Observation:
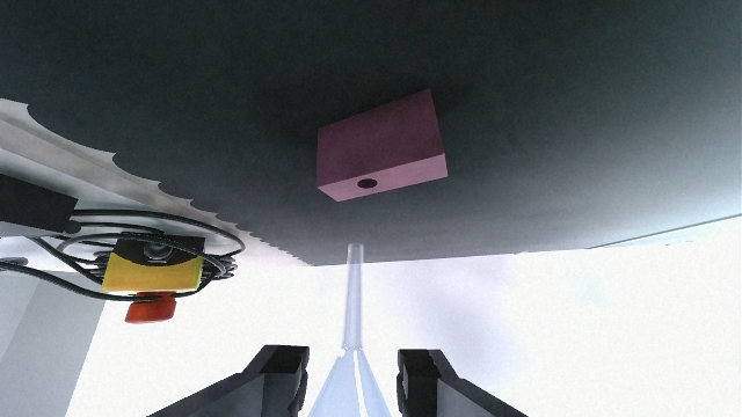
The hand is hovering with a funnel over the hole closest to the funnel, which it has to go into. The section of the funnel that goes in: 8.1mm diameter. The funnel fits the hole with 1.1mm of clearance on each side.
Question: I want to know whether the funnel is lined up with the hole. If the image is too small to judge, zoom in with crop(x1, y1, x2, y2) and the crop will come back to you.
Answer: crop(230, 80, 440, 290)
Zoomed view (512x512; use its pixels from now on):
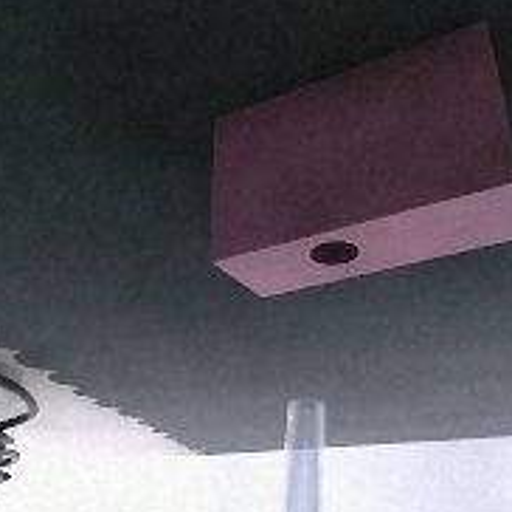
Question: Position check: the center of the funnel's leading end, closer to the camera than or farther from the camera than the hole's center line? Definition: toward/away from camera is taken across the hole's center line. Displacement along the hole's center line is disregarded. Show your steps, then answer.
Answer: Leading end at (306, 403), hole at (334, 253)
Gap along the axis ≈ 33.2 mm
Pushed straight in, it lands at (300, 234)
Its miss has a component of 20.1 px closer to the camera
Scale that way ≈ 2.44 px/mm
Offset = 20.1 / 2.44 = 8.2 mm
Answer: closer
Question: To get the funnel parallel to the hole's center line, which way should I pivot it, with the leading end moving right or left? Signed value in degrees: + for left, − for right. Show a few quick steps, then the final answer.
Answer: Leading end at (306, 403)
10 mm back along its center line: (304, 462)
If it were straight, that would be at (308, 464)
The difference has a component of 3.6 px left
At about 6.11 px/mm, that's 3.6 / 6.11 = 0.6 mm
Its back end leans asin(0.6 / 10) = 3° that way, so its leading end points right
Answer: 3
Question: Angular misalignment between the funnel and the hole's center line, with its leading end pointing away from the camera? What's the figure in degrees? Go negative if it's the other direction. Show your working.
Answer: If it were straight, the funnel would be seen about 77° from end-on
It's seen about 68° from end-on
Its back end leans 77 - 68 = 9° closer to the camera, so its leading end points farther from the camera
Answer: 9
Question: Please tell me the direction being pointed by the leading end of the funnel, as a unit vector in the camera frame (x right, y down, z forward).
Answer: [0.00, -0.85, 0.53]
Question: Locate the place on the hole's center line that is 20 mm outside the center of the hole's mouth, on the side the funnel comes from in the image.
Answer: (340, 344)
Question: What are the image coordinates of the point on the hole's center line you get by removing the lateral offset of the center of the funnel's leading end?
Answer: (344, 411)
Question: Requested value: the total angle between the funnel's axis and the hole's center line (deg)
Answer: 10°
